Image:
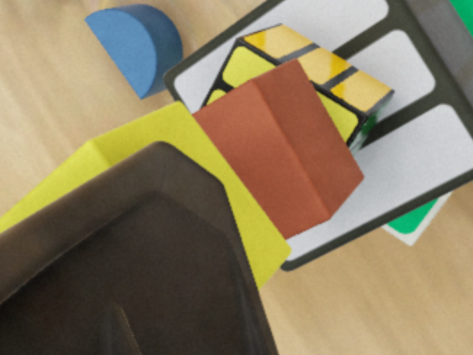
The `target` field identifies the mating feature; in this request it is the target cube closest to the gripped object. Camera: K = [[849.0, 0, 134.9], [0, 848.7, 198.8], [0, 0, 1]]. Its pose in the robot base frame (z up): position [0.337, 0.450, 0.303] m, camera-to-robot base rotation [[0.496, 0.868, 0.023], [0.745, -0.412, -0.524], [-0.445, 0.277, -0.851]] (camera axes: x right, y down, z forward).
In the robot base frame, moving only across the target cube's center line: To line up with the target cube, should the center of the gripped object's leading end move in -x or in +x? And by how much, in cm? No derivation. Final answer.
0.0 cm
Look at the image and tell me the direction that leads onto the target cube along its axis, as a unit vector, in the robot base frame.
[0.00, 0.00, -1.00]
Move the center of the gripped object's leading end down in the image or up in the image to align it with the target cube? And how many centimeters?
0.0 cm
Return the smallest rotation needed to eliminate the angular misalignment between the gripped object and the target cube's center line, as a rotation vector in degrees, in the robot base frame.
[0, 0, 0]
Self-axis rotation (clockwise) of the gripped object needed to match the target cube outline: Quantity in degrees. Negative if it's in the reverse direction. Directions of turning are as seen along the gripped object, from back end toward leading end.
+8
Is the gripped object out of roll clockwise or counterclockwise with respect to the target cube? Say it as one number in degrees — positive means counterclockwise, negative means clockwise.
+8
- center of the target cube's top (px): (226, 183)
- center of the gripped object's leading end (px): (171, 222)
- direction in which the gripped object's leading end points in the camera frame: [0.44, -0.28, 0.85]
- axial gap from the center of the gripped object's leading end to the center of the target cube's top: 2.2 cm
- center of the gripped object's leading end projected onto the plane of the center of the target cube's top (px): (227, 182)
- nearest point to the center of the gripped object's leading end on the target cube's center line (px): (170, 224)
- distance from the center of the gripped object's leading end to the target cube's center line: 0.0 cm
